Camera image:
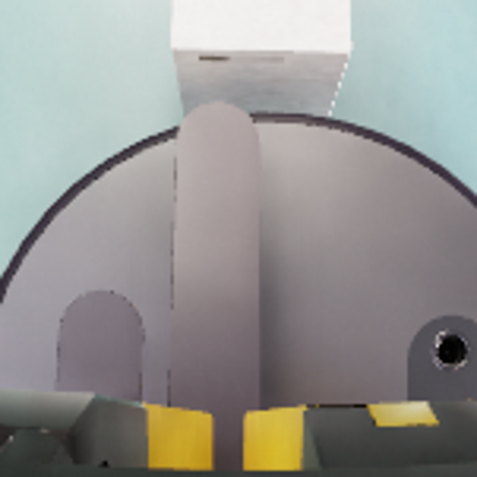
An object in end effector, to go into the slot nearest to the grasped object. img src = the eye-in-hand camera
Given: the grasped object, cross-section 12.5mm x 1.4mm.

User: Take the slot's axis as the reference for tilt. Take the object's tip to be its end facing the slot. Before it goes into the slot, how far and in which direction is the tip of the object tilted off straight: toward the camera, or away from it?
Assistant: 5° away from the camera
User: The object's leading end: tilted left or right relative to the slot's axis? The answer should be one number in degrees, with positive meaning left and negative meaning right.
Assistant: +1
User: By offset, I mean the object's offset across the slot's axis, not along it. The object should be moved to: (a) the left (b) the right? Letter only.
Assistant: b
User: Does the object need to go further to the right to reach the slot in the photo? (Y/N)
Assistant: Y
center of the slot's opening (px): (241,59)
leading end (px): (218,104)
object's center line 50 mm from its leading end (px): (213,441)
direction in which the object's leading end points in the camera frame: [0.01, -0.93, 0.37]
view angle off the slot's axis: 67°
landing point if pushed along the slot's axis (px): (219,59)
